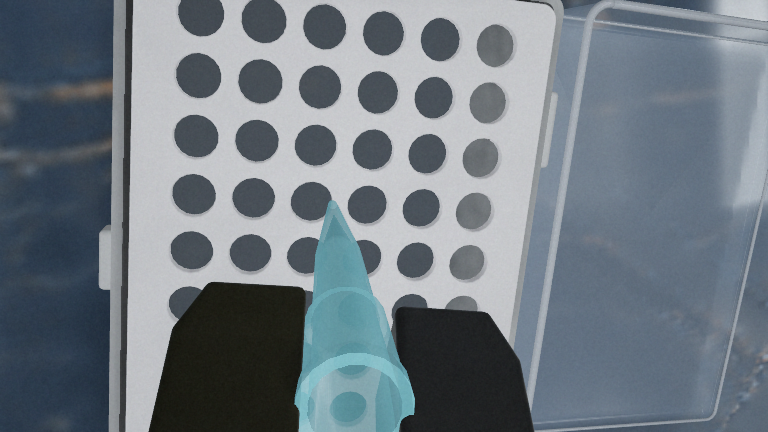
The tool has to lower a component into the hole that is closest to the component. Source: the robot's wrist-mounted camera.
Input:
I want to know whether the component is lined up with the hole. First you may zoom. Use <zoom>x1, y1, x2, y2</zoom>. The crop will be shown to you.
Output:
<zoom>260, 130, 400, 270</zoom>
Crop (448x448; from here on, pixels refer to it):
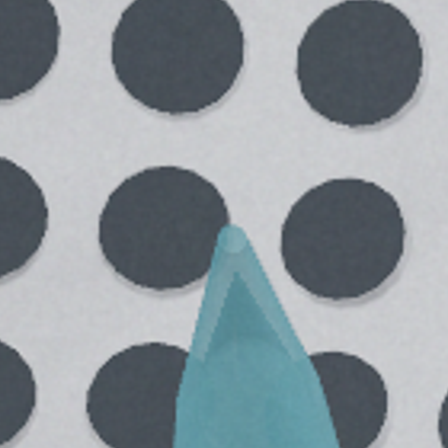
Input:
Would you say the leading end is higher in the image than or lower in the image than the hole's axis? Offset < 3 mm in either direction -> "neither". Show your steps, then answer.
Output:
Leading end at (232, 238), hole at (166, 232)
Gap along the axis ≈ 6.3 mm
Pushed straight in, it lands at (221, 215)
Its miss has a component of 14.9 px up in the image
Scale that way ≈ 16.9 px/mm
Offset = 14.9 / 16.9 = 0.9 mm
Final answer: neither
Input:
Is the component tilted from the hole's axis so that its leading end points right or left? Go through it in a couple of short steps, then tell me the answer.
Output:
Leading end at (232, 238)
30 mm back along its center line: (250, 400)
If it were straight, that would be at (308, 391)
The difference has a component of 57.7 px left
At about 23.8 px/mm, that's 57.7 / 23.8 = 2.4 mm
Its tail end leans asin(2.4 / 30) = 5° that way, so its leading end points right
Final answer: right
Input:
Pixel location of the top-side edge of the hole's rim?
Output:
(164, 166)
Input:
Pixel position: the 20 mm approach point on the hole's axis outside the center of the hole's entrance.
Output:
(197, 318)
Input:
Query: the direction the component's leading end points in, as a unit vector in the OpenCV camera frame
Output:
[-0.10, -0.24, 0.97]
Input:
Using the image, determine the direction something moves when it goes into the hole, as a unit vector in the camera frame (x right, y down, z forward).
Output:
[-0.18, -0.23, 0.96]
